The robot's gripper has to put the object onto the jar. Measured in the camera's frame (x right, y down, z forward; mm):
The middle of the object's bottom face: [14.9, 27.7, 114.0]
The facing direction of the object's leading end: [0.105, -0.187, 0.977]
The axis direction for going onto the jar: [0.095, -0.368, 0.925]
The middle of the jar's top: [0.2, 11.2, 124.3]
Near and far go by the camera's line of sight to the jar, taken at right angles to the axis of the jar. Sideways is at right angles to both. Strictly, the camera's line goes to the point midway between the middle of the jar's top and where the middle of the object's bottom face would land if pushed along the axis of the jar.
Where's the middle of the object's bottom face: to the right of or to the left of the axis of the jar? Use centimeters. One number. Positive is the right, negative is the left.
1.6
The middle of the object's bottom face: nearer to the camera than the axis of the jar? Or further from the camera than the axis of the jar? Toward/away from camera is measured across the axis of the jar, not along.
Further
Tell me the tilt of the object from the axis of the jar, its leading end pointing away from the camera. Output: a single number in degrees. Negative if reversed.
11
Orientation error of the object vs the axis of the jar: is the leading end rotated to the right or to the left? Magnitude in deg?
1° right
